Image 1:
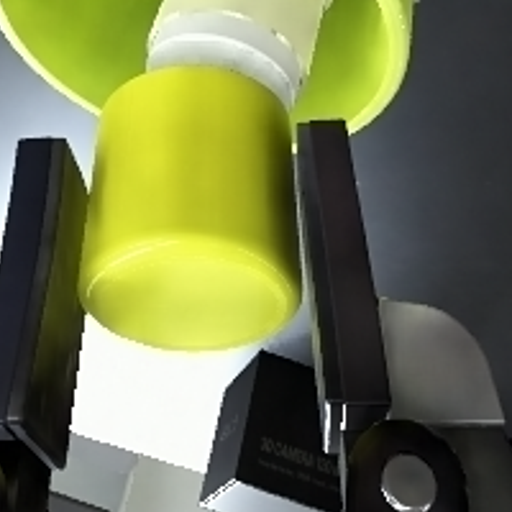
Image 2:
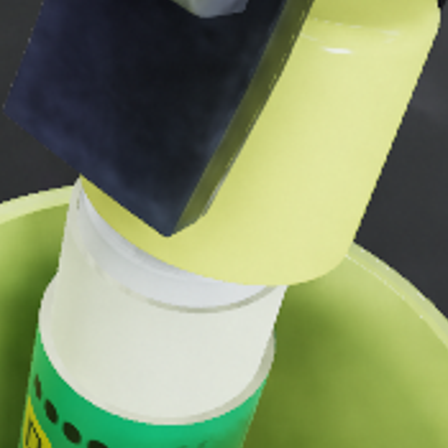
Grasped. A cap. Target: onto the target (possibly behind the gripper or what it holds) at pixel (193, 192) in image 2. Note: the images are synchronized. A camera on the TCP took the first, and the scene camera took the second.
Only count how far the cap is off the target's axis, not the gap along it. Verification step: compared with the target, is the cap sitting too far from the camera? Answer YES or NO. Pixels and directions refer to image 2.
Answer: NO
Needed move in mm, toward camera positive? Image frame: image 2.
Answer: -4.8 mm
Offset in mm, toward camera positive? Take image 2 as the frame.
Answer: 4.8 mm
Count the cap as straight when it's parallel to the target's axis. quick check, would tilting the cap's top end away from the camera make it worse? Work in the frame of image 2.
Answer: yes
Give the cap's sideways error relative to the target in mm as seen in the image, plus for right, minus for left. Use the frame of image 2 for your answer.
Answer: +2.7 mm
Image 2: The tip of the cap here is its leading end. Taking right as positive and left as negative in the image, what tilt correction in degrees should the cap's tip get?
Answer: 3°
